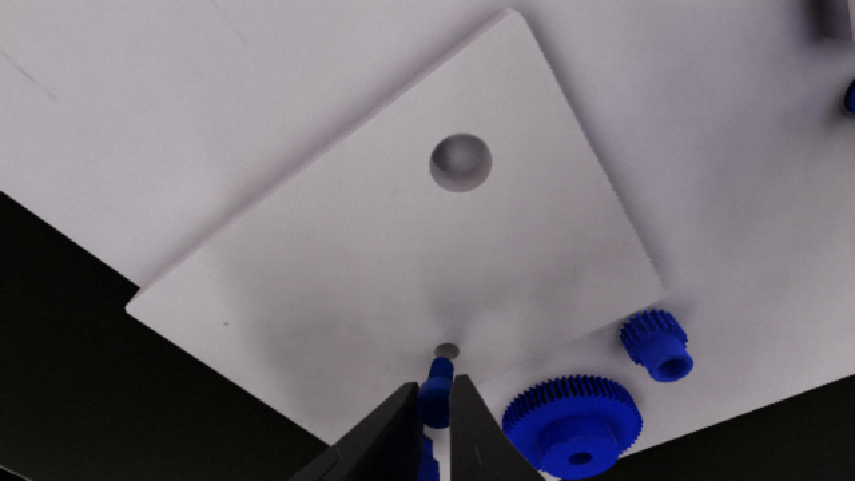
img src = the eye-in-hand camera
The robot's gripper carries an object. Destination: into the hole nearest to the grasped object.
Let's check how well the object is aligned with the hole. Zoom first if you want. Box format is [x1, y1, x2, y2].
[370, 341, 510, 481]
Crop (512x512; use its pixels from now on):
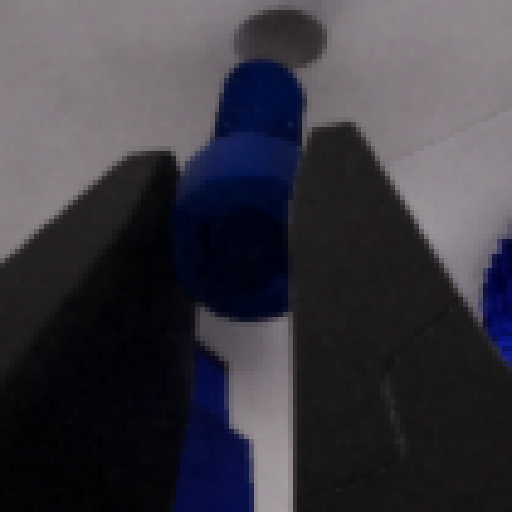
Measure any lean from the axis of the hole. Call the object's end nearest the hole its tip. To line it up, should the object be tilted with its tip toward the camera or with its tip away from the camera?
Tilt it 26° with its tip toward the camera.
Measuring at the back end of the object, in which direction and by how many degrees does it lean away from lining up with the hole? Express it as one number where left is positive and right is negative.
+5°
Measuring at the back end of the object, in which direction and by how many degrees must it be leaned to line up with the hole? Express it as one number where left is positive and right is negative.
-5°
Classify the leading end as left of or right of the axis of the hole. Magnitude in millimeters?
2.0 mm left
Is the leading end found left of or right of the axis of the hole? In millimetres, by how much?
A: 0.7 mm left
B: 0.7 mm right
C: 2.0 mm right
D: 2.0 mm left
D
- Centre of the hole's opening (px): [280, 43]
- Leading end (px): [263, 97]
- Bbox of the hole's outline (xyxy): [235, 11, 325, 74]
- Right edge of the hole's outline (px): [325, 40]
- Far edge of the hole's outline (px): [282, 74]
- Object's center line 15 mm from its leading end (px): [254, 170]
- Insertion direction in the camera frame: [-0.02, -0.55, 0.84]
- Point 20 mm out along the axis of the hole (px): [294, 214]
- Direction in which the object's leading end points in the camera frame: [0.09, -0.13, 0.99]
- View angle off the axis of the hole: 48°
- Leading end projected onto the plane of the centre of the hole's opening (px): [260, 45]
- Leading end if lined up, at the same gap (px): [284, 95]
